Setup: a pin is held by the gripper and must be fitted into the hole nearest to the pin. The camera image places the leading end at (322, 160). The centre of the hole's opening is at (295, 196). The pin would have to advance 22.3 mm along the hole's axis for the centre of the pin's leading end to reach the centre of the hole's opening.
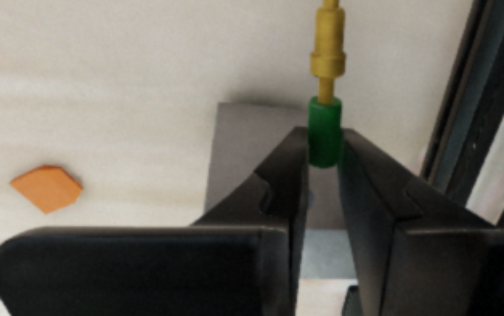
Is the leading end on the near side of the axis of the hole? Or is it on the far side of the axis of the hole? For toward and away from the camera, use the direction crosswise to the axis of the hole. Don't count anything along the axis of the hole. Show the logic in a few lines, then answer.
Leading end at (322, 160), hole at (295, 196)
Gap along the axis ≈ 22.3 mm
Pushed straight in, it lands at (307, 211)
Its miss has a component of 11.1 px to the near side
Scale that way ≈ 2.08 px/mm
Offset = 11.1 / 2.08 = 5.3 mm
Answer: Near side

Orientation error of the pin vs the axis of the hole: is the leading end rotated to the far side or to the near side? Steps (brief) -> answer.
If it were straight, the pin would be seen about 53° from end-on
It's seen about 58° from end-on
Its tail end leans 58 - 53 = 5° to the far side, so its leading end points to the near side
Answer: Near side

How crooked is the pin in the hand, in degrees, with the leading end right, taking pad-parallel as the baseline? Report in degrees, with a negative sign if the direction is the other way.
-1

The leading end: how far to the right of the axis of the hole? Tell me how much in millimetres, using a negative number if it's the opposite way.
5.4
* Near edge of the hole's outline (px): (291, 210)
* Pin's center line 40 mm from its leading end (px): (329, 29)
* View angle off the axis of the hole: 46 deg
